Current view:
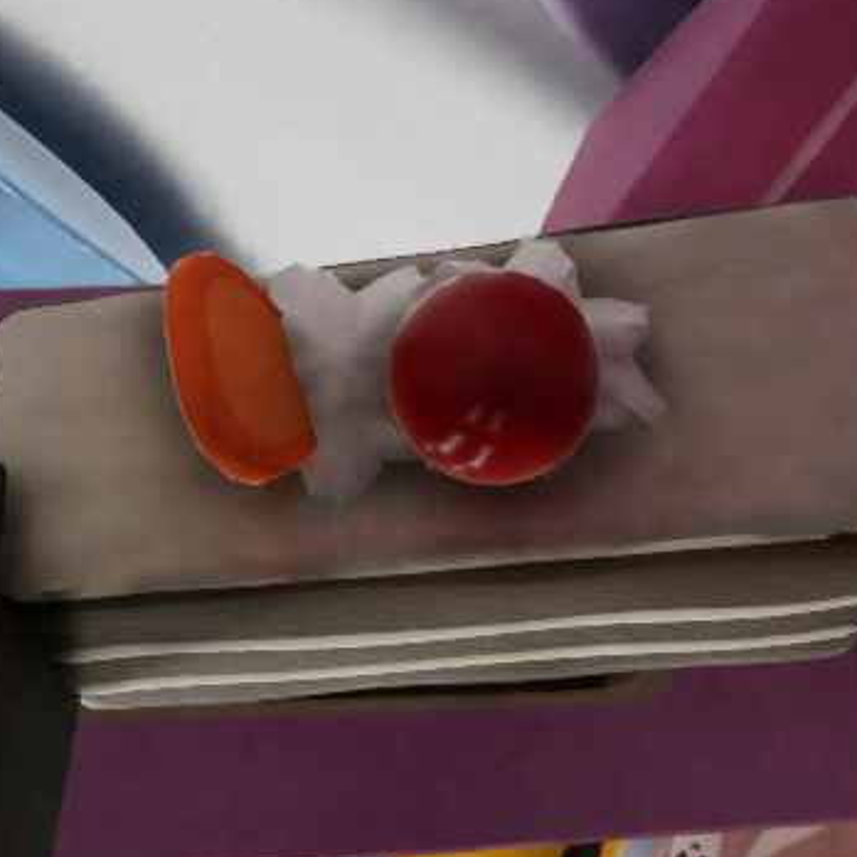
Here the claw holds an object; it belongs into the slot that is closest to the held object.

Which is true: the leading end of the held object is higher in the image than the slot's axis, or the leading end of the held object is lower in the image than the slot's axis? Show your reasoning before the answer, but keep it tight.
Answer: Leading end at (451, 541), slot at (366, 584)
Gap along the axis ≈ 70.4 mm
Pushed straight in, it lands at (381, 621)
Its miss has a component of 36.4 px down in the image
Scale that way ≈ 8.18 px/mm
Offset = 36.4 / 8.18 = 4.4 mm
Final answer: lower

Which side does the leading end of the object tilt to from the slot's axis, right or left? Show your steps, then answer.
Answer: Leading end at (451, 541)
50 mm back along its center line: (455, 315)
If it were straight, that would be at (553, 425)
The difference has a component of 95.8 px left
At about 16.27 px/mm, that's 95.8 / 16.27 = 5.9 mm
Its back end leans asin(5.9 / 50) = 7° that way, so its leading end points right
Final answer: right

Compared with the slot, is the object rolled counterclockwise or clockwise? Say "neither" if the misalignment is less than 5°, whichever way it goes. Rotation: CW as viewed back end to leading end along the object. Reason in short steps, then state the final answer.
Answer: Across its leading end, its midline runs from (76, 576) to (820, 506)
Matched to the slot, that would run from (76, 569) to (821, 513)
So it's rolled about 1° counterclockwise
Final answer: neither

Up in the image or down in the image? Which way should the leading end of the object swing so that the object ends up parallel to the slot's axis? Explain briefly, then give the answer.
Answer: Leading end at (451, 541)
50 mm back along its center line: (455, 315)
If it were straight, that would be at (553, 425)
The difference has a component of 109.9 px up in the image
At about 16.01 px/mm, that's 109.9 / 16.01 = 6.9 mm
Its back end leans asin(6.9 / 50) = 8° that way, so its leading end points down in the image
Final answer: up

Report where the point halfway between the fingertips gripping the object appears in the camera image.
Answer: (466, 421)

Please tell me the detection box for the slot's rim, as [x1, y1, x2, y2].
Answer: [86, 454, 643, 721]

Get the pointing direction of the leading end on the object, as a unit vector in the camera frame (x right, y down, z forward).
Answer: [-0.01, 0.40, 0.92]

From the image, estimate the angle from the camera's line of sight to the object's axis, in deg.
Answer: 16

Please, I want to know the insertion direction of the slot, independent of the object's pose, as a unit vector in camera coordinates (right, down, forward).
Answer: [-0.12, 0.27, 0.96]
